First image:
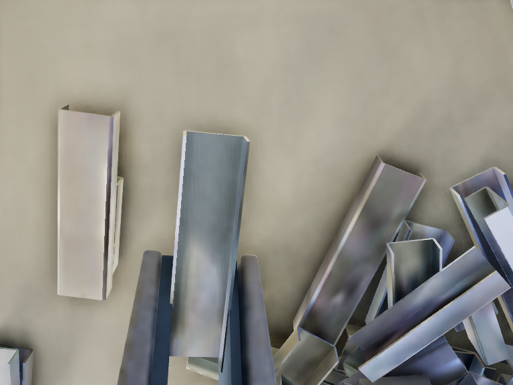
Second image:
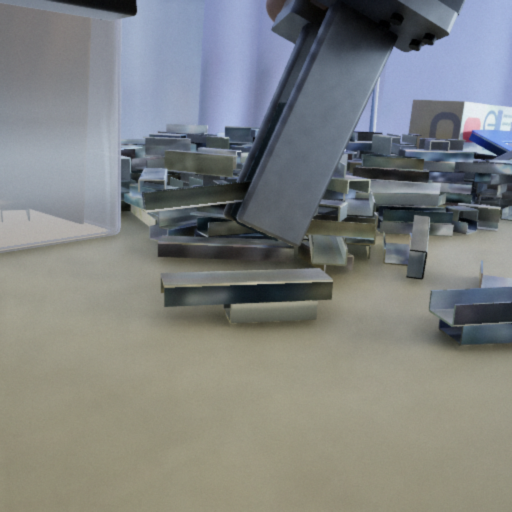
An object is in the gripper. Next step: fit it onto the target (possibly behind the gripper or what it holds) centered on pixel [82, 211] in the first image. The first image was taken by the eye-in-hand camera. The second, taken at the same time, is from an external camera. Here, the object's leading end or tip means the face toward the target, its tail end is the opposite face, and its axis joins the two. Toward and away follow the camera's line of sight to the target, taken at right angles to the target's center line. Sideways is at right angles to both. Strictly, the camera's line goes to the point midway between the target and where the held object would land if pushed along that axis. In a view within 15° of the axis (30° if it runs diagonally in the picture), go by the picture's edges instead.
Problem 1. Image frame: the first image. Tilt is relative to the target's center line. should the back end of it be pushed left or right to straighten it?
left
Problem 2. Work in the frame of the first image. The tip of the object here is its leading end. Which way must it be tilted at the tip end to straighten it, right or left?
right
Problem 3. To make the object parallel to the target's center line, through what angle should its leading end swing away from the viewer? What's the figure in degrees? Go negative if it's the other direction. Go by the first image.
-8
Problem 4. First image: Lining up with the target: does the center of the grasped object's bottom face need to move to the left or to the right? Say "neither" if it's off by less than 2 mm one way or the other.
Left
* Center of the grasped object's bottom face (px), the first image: (203, 251)
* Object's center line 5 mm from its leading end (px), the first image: (204, 260)
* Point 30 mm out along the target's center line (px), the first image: (30, 276)
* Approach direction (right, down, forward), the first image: [0.00, -0.36, 0.93]
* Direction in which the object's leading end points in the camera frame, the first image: [-0.14, -0.27, 0.95]
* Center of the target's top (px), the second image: (246, 275)
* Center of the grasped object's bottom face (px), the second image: (221, 202)
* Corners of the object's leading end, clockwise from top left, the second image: (143, 210), (288, 194), (299, 195), (146, 212)
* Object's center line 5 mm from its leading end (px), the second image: (219, 187)
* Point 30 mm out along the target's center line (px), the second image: (250, 172)
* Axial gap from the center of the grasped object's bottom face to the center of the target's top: 16.2 mm
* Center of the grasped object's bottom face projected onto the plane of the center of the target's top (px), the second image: (220, 250)
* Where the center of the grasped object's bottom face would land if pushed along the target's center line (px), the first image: (210, 219)
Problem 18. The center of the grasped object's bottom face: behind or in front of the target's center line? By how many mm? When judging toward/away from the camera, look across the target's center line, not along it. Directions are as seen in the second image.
Behind, 29.5 mm
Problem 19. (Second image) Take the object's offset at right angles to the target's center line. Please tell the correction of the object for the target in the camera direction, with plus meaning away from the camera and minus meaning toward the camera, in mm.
-29.5 mm
